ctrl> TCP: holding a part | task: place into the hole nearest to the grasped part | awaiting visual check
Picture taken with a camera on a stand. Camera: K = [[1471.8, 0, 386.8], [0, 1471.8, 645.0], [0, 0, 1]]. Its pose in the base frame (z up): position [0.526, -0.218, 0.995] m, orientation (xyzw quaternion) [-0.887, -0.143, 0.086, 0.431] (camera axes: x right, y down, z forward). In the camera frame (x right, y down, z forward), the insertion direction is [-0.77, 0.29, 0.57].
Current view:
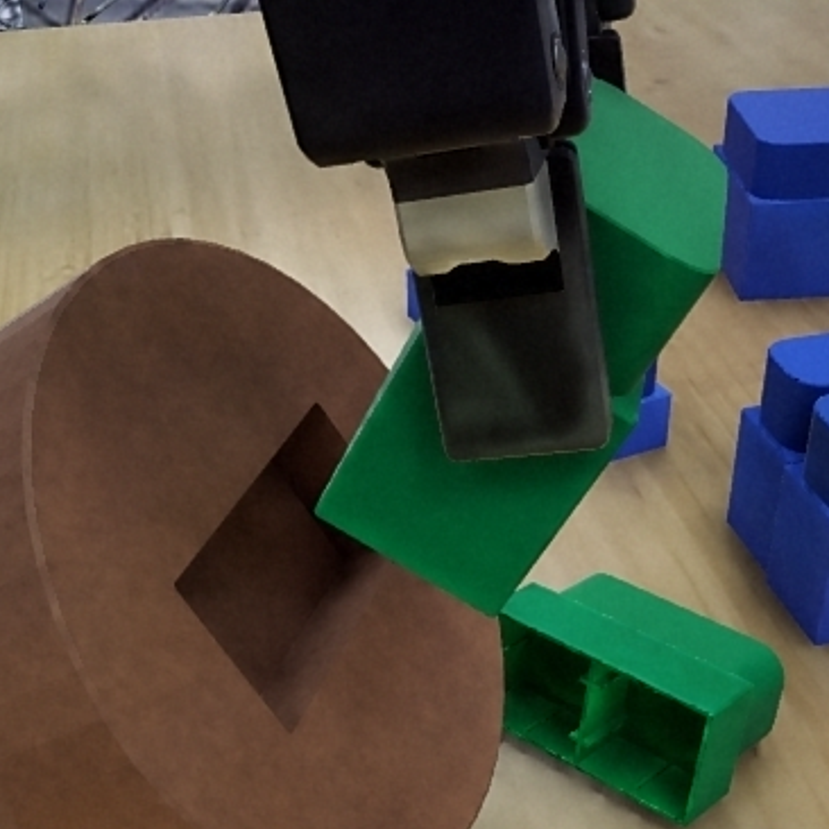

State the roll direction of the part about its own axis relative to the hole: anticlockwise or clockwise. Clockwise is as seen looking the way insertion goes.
Anticlockwise
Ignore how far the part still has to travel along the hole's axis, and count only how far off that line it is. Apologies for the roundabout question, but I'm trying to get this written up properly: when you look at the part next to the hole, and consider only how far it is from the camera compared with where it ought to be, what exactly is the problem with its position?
It's too close to the camera
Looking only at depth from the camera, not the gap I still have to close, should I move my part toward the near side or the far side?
Toward the far side.
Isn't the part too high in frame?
Yes
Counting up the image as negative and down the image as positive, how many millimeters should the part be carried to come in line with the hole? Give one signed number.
+3 mm
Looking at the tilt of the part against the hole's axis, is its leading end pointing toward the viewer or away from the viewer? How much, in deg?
Away, 2°
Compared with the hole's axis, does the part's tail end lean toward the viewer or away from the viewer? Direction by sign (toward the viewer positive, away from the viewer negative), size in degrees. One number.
2
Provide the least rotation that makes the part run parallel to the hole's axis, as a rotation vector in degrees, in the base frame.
[4, 27, -6]
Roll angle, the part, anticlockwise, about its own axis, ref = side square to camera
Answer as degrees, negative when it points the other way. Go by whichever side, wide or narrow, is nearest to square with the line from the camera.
5
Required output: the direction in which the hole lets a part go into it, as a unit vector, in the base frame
[-0.83, 0.00, -0.56]
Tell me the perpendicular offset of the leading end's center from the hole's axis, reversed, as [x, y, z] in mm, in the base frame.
[4.0, 9.5, -5.9]
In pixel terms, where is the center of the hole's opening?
[304, 557]
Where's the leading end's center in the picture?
[443, 472]
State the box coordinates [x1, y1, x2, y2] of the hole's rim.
[172, 400, 410, 736]
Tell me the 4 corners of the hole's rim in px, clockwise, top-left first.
[316, 400], [410, 534], [290, 736], [172, 585]
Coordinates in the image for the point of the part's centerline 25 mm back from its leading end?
[521, 351]
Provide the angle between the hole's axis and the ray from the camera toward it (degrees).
53°
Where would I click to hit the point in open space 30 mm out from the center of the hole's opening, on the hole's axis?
[430, 500]
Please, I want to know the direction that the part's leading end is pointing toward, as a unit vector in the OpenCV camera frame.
[-0.46, 0.68, 0.57]
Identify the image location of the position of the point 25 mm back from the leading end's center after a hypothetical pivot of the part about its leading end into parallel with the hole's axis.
[571, 414]
